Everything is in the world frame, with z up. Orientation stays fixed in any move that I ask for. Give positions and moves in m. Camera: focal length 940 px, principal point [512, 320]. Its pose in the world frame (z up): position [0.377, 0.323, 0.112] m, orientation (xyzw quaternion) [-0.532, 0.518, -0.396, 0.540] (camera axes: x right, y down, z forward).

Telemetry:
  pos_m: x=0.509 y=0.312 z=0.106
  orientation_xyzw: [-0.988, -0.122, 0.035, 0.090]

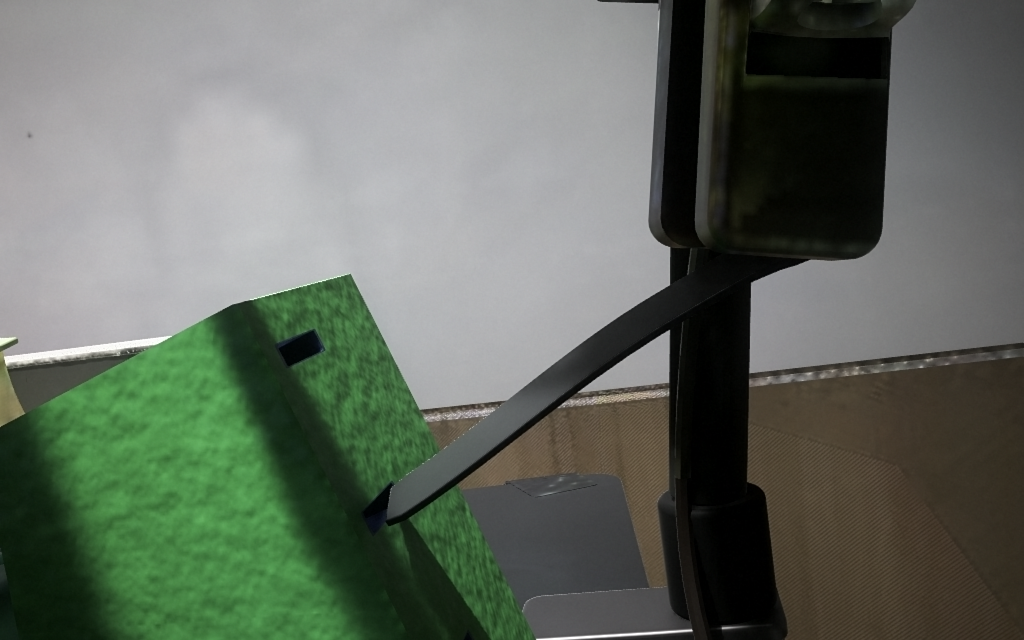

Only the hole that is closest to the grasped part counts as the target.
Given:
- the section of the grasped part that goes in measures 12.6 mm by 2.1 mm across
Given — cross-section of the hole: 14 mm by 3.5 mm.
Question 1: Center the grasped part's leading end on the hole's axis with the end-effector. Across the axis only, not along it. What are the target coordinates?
x=0.509 y=0.312 z=0.106
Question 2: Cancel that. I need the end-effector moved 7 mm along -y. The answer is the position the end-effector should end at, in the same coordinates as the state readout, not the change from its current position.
x=0.509 y=0.305 z=0.106
